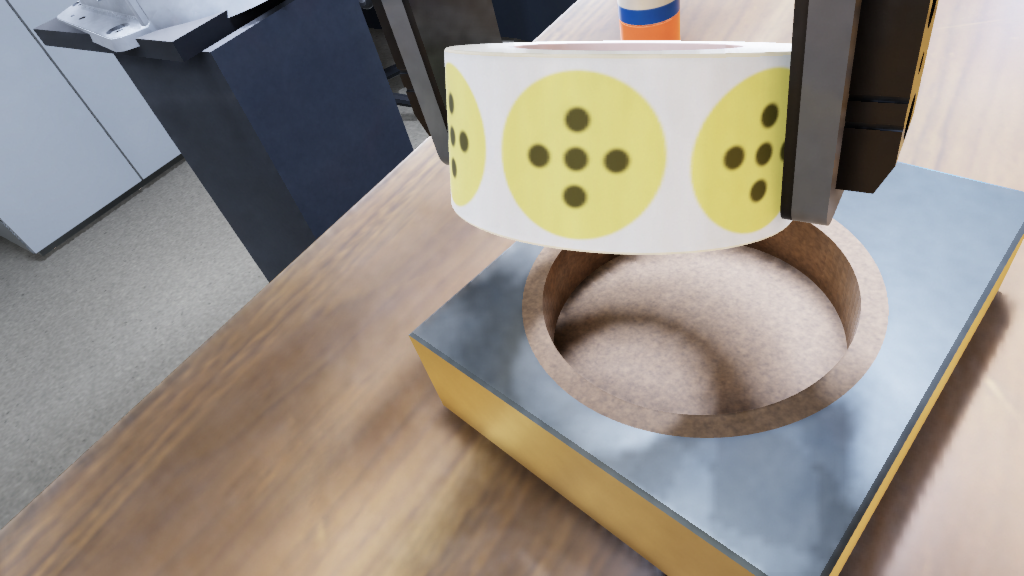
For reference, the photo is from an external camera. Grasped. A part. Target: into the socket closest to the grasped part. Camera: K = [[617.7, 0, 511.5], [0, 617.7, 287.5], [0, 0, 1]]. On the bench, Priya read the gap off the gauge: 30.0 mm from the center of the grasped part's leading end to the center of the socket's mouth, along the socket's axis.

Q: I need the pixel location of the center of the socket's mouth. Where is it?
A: (690, 285)

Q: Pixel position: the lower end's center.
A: (615, 198)

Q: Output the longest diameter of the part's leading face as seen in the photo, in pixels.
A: 343

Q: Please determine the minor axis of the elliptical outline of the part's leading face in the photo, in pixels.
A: 90

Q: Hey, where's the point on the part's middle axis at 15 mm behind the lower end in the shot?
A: (620, 119)

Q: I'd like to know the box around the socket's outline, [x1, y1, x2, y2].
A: [543, 192, 860, 414]

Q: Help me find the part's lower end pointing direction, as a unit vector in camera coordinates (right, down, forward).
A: [0.01, 0.92, 0.39]

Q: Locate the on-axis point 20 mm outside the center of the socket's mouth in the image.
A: (690, 217)

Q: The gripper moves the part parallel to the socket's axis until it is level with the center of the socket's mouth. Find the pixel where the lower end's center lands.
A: (627, 303)

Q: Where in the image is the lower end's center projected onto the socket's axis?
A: (690, 177)

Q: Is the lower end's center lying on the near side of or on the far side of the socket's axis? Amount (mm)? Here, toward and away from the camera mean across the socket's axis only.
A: 5 mm to the near side

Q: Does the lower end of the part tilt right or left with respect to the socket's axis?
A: Left

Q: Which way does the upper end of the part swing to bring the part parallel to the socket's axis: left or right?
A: Left

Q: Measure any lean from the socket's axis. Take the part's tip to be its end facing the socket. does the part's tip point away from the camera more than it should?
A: no

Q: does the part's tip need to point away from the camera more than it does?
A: yes

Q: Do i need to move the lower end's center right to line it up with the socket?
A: Yes
